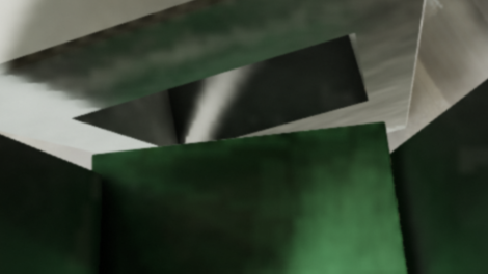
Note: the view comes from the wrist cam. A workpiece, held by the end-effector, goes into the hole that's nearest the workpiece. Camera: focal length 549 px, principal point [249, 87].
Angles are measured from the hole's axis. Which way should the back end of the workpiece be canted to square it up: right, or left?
It should be canted right.
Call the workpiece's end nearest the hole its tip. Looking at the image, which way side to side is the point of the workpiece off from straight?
Right
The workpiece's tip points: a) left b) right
b
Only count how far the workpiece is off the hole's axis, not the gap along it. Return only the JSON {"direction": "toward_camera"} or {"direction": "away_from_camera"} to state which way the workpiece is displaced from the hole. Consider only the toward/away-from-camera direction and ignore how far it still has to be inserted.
{"direction": "away_from_camera"}
